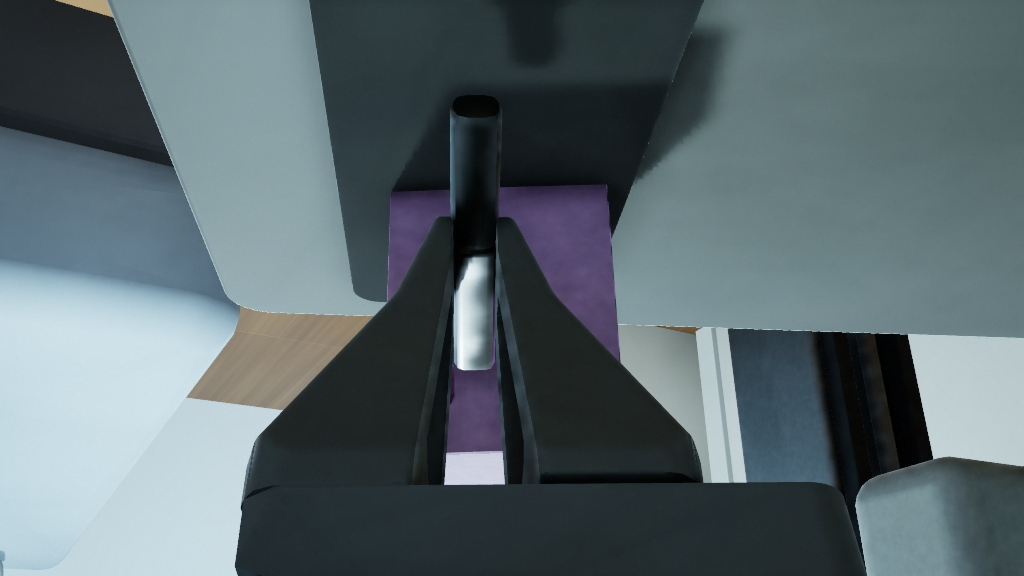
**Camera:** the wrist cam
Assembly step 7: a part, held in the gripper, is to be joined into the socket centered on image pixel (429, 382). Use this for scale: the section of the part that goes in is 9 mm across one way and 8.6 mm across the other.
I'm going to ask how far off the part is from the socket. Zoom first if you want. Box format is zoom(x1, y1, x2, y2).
zoom(370, 210, 630, 470)
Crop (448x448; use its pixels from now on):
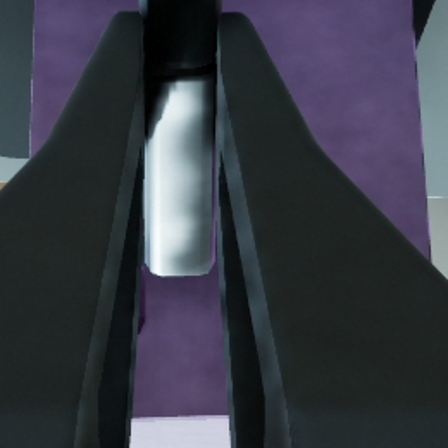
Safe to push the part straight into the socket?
No. Tilt the part's back end 10.8 degrees to the left and 23.1 degrees toward the viewer, pivoting on its leading end. Move the part 11.2 mm to the left and 4.4 mm away from the viewer. Then push it straight in.
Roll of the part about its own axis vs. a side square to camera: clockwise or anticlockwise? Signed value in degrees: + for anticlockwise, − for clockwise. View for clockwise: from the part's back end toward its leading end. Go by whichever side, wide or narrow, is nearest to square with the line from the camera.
1.7
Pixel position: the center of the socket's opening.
(102, 297)
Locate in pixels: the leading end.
(179, 253)
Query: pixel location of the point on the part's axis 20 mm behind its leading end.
(180, 130)
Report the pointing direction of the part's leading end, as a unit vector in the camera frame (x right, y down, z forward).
[-0.03, 0.76, 0.65]
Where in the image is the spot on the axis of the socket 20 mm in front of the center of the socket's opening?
(83, 245)
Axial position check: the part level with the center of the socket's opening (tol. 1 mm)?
No
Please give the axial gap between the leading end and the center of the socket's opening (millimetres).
19.1
